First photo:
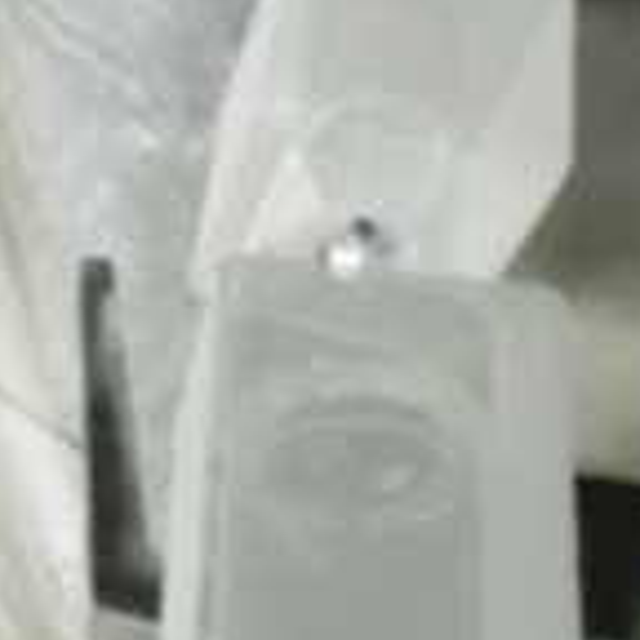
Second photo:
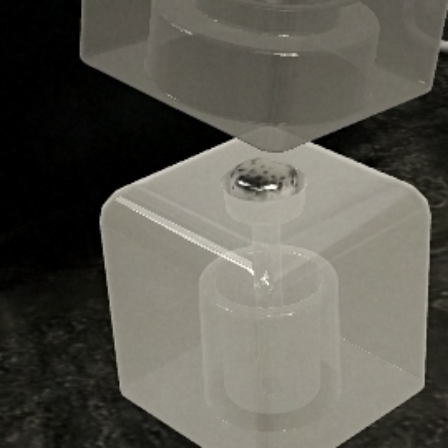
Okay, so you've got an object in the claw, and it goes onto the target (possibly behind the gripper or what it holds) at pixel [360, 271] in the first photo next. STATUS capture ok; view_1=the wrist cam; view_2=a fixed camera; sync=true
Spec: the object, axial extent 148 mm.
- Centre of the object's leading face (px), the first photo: (351, 362)
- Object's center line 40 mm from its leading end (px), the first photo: (346, 610)
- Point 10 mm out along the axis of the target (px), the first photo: (354, 320)
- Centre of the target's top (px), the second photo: (263, 166)
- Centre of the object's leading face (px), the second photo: (259, 76)
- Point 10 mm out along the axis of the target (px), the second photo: (261, 118)
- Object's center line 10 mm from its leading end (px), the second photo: (265, 23)
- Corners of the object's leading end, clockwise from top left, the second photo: (71, 59), (248, 9), (438, 91), (273, 159)
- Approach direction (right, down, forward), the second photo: [0.00, 0.83, 0.55]
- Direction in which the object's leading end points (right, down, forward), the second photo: [-0.14, 0.83, 0.54]
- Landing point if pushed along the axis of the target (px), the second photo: (263, 166)
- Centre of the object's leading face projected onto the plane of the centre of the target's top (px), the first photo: (361, 270)
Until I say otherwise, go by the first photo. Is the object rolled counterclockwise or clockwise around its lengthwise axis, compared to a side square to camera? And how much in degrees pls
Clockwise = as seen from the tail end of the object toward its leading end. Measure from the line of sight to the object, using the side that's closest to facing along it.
Clockwise, 14 degrees
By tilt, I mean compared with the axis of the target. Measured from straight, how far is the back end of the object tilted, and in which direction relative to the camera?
7°, away from the camera
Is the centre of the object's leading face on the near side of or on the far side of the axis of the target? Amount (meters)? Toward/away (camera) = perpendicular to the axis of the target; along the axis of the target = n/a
Near side, 0.0001 m
